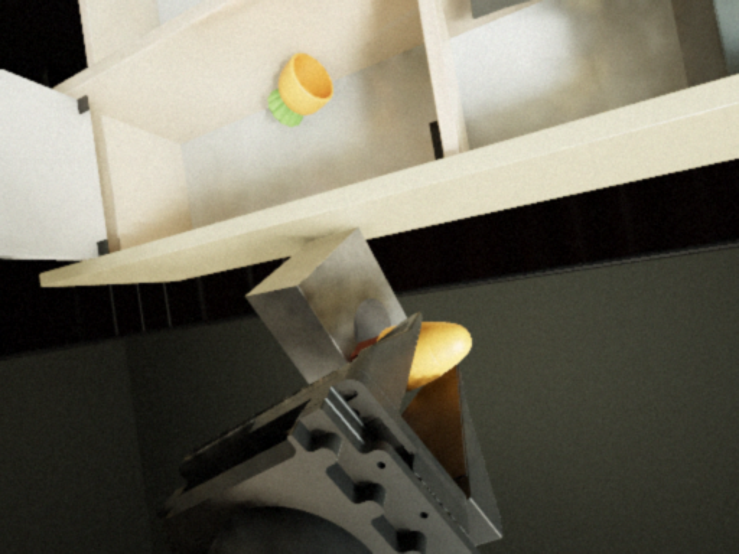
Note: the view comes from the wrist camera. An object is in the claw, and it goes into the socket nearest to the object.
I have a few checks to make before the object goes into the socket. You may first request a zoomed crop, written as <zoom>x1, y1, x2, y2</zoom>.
<zoom>280, 280, 520, 520</zoom>
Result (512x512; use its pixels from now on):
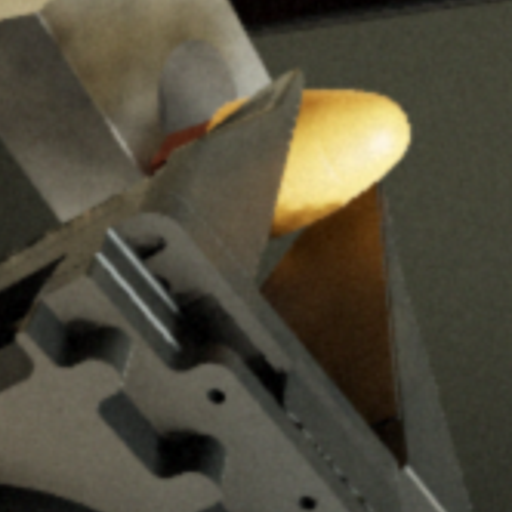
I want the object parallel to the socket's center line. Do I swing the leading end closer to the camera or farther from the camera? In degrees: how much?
Closer, 4 degrees
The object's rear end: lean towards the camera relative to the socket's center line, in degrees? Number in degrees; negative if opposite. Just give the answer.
4
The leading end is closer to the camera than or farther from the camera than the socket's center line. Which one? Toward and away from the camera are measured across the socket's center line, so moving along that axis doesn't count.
Closer
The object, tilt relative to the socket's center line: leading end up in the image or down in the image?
Down
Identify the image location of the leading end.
(189, 187)
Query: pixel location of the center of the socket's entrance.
(200, 101)
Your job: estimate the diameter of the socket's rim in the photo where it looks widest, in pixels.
127 px
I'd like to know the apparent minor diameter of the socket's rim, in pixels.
79 px
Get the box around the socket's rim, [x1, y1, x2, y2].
[158, 39, 237, 165]
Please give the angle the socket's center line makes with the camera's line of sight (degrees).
51 degrees
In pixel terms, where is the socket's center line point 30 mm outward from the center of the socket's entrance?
(280, 95)
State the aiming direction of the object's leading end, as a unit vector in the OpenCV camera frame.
[-0.69, 0.38, 0.61]
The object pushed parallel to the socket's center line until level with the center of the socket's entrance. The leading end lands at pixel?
(162, 186)
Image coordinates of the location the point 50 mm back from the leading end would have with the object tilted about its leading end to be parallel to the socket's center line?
(348, 190)
